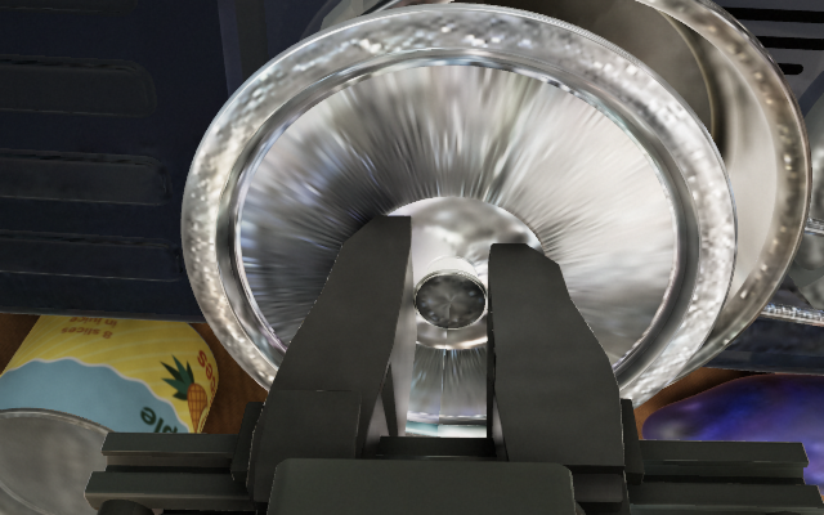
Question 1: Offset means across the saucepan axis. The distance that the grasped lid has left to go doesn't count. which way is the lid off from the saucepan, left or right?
left
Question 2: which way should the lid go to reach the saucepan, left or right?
right
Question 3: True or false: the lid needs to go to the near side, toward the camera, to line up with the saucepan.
True
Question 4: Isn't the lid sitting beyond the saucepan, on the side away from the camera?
Yes
